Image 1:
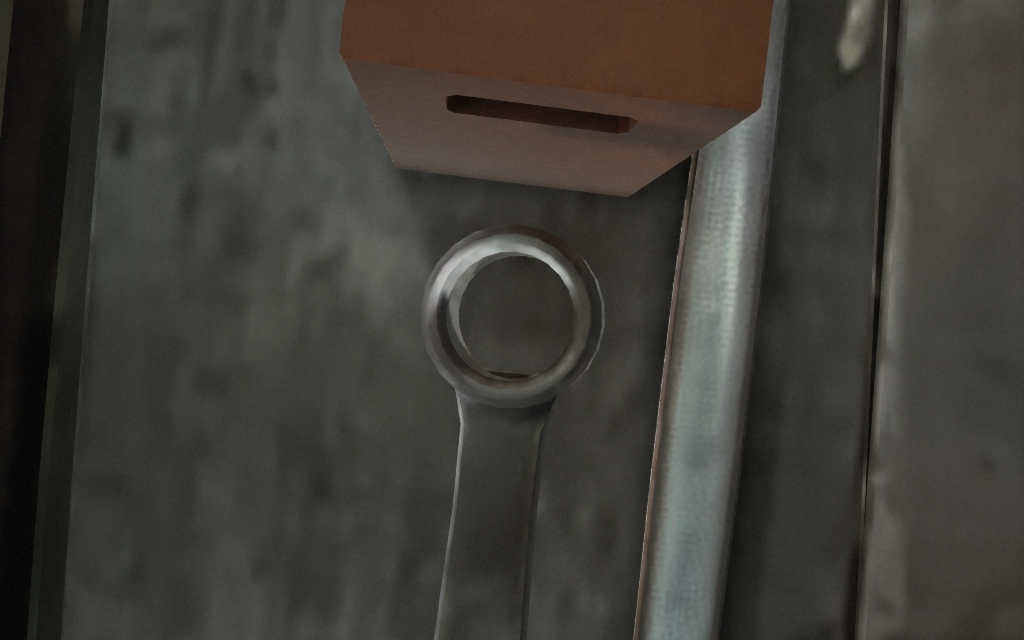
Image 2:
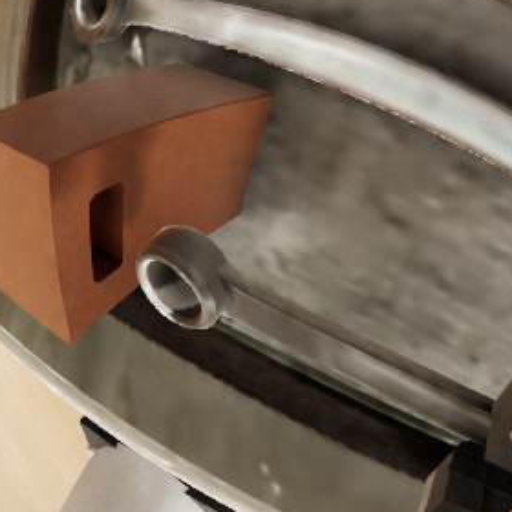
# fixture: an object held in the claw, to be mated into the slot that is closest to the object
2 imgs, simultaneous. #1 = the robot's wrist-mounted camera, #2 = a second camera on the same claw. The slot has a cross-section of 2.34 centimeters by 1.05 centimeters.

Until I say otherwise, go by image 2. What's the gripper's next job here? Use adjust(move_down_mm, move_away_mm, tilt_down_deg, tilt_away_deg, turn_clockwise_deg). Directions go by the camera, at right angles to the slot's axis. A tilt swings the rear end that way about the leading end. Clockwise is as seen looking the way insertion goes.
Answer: adjust(-0.4, -0.3, 1, 0, 12)
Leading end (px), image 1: (523, 227)
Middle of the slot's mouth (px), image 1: (540, 115)
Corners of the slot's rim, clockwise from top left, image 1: (445, 93), (641, 118), (625, 134), (447, 111)
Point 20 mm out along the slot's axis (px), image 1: (521, 275)
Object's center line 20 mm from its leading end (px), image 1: (506, 386)
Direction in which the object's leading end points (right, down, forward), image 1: [0.10, -0.99, -0.02]
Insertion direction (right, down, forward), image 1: [0.12, -0.99, -0.01]
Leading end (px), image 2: (146, 259)
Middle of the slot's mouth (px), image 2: (106, 234)
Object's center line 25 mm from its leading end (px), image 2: (236, 306)
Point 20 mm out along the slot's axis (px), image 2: (166, 267)
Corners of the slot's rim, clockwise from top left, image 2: (88, 197), (124, 179), (123, 264), (94, 286)
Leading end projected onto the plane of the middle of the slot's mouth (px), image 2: (106, 236)
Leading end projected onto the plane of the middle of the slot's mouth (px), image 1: (536, 114)
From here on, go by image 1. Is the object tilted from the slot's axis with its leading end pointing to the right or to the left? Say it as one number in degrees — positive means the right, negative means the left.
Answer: -0.7
